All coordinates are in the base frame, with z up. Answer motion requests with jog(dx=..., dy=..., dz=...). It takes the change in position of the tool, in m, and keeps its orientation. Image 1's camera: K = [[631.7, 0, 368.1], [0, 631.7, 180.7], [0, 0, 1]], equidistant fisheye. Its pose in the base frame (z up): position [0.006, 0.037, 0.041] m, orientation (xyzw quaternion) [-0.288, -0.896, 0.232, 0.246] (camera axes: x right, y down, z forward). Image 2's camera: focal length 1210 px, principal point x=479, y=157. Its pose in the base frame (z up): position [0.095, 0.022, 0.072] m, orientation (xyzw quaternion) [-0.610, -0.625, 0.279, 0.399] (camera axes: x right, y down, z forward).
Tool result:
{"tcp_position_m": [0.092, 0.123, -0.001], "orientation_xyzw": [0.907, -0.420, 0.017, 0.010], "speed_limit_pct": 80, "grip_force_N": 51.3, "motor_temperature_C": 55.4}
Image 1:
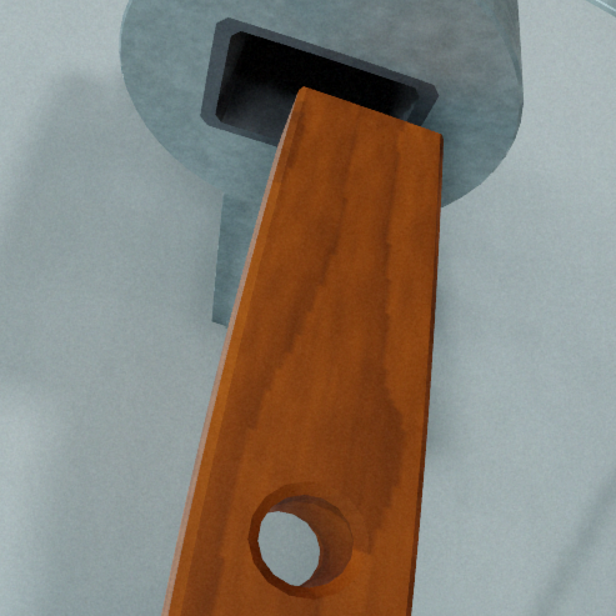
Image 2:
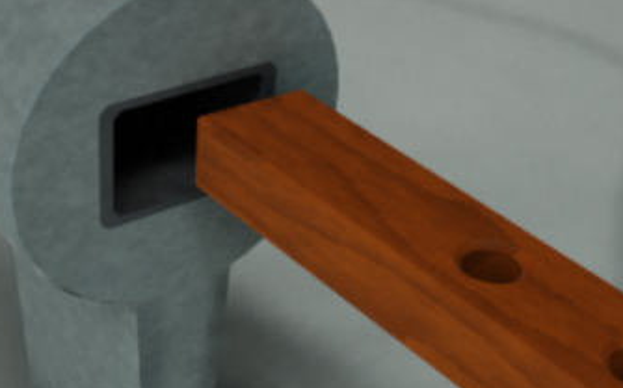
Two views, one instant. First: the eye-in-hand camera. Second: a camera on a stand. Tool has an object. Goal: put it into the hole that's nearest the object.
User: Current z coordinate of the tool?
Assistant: -0.001
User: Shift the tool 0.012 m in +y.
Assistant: jog(dx=0.000, dy=0.012, dz=0.000)
